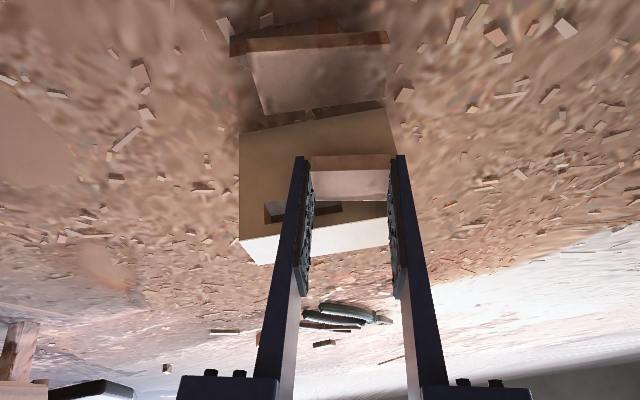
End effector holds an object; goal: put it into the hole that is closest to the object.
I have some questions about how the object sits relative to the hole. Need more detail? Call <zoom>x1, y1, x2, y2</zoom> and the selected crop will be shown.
<zoom>230, 30, 520, 320</zoom>
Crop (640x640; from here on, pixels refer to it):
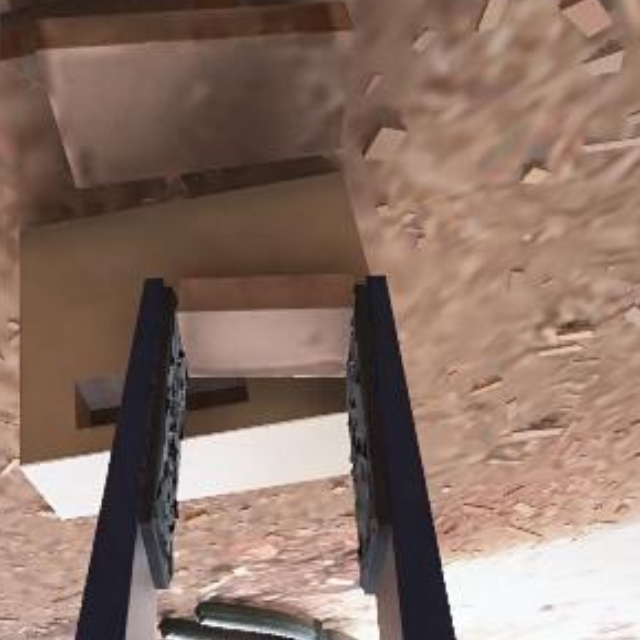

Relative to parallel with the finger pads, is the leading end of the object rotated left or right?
right

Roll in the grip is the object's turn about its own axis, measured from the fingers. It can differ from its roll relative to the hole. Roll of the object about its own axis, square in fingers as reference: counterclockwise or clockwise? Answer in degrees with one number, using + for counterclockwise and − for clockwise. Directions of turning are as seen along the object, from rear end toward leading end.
-2

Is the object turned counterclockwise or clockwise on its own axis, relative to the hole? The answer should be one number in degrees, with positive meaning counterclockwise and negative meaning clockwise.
-10

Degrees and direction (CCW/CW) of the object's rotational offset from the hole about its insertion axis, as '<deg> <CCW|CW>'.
10 CW

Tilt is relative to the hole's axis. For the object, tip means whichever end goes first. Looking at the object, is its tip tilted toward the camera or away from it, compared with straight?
toward

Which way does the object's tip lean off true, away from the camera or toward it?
Toward
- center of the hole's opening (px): (159, 391)
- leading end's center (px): (266, 362)
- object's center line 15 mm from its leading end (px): (260, 320)
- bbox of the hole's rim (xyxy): [74, 353, 249, 430]
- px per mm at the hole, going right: 4.6
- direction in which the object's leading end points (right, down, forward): [0.15, 0.54, 0.83]
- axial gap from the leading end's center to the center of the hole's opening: 6 mm
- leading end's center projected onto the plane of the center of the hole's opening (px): (268, 376)
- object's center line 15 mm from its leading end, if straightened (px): (261, 323)
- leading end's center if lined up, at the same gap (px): (154, 378)
